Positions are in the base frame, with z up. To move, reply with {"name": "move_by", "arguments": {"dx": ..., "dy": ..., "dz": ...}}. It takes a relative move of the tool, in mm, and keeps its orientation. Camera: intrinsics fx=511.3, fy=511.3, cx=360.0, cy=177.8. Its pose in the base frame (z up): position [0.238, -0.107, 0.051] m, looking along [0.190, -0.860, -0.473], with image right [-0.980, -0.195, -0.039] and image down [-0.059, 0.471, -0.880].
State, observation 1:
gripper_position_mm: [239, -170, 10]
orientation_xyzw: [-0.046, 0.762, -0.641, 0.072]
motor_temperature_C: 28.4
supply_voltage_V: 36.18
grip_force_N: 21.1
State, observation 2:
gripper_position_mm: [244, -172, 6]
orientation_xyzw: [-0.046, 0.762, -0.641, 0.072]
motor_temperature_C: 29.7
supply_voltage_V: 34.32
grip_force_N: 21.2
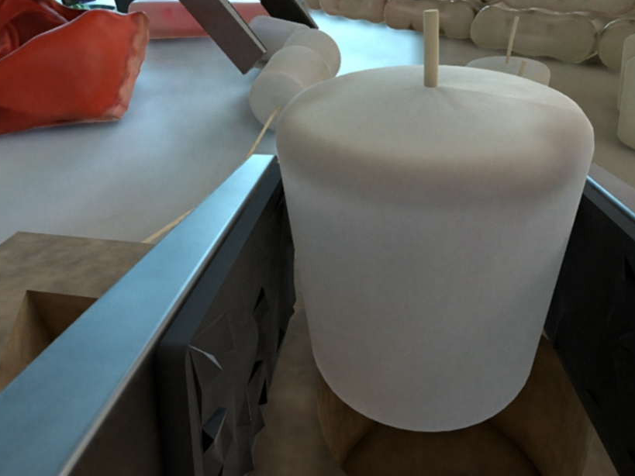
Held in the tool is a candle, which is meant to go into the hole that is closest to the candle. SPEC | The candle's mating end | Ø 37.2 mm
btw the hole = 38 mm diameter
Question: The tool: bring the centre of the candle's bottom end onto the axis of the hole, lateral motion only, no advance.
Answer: {"name": "move_by", "arguments": {"dx": -5, "dy": 8, "dz": 0}}

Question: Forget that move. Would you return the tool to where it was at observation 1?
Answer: {"name": "move_by", "arguments": {"dx": -5, "dy": 2, "dz": 4}}

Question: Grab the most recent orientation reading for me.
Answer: [-0.046, 0.762, -0.641, 0.072]
